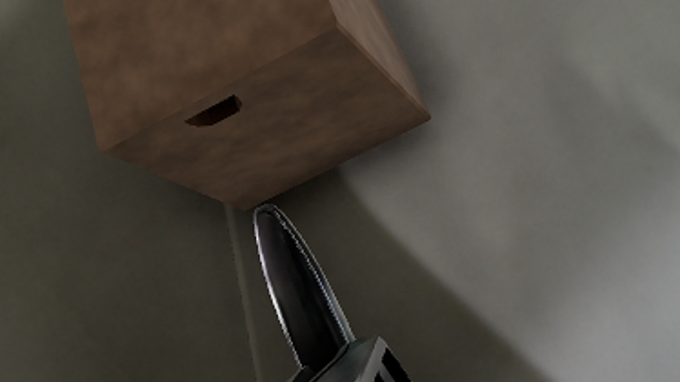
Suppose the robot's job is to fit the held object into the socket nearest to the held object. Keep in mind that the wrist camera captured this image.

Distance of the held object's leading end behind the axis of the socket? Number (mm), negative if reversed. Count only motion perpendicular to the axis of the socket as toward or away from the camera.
-8.8
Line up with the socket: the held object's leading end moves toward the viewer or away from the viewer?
away
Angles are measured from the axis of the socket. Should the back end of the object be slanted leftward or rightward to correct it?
It should be slanted leftward.
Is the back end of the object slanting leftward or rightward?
It slants rightward.
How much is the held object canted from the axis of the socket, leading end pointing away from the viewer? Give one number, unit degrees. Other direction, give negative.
-7
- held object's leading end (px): (266, 207)
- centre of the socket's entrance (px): (217, 113)
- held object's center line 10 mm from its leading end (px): (298, 280)
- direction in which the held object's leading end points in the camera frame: [-0.39, -0.85, 0.34]
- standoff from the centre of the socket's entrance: 19.2 mm
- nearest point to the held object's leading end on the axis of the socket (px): (255, 234)
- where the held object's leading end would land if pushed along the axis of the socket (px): (225, 80)
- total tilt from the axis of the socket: 9°
